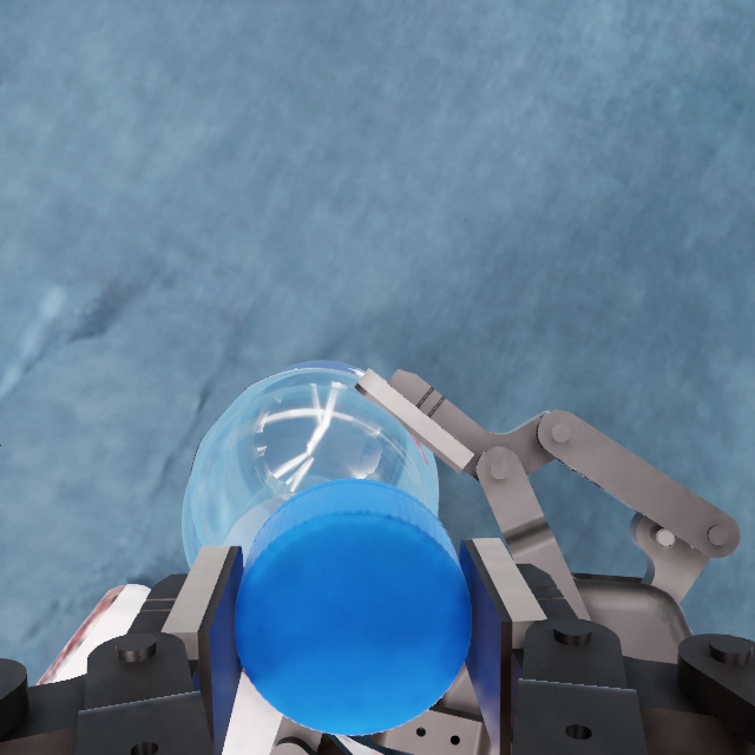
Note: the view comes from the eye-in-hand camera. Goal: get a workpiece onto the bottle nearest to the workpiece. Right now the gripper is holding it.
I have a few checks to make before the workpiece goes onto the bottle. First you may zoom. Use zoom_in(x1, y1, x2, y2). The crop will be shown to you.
zoom_in(110, 295, 570, 755)
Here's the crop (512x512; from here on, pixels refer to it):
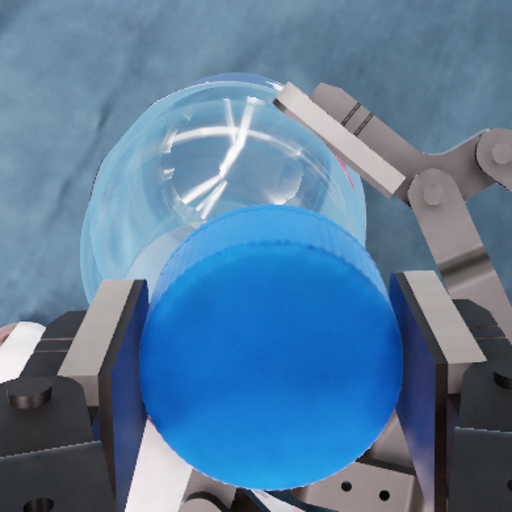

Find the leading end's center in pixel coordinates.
(269, 318)

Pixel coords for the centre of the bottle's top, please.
(214, 315)

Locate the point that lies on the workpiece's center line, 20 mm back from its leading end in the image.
(272, 371)

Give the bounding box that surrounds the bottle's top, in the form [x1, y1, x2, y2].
[117, 220, 310, 408]

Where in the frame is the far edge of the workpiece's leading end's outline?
(265, 428)

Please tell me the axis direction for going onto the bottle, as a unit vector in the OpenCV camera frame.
[-0.05, -0.07, 1.00]

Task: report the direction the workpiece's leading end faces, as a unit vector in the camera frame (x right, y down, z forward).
[-0.05, -0.16, 0.99]

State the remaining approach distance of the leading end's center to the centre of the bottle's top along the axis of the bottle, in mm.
4.0 mm

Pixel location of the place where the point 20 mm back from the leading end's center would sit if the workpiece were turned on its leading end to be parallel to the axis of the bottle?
(272, 360)

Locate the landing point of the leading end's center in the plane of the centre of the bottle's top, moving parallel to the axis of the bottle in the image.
(269, 311)

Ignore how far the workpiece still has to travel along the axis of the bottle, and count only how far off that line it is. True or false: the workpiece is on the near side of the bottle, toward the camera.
True

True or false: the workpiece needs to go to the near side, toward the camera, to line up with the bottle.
False

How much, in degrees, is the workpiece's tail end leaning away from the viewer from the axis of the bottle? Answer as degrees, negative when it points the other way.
5

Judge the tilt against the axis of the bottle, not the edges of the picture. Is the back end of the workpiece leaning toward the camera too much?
No

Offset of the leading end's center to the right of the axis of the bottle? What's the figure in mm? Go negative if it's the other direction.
9.6

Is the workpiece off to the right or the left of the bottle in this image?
The right

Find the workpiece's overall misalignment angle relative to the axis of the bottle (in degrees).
5°
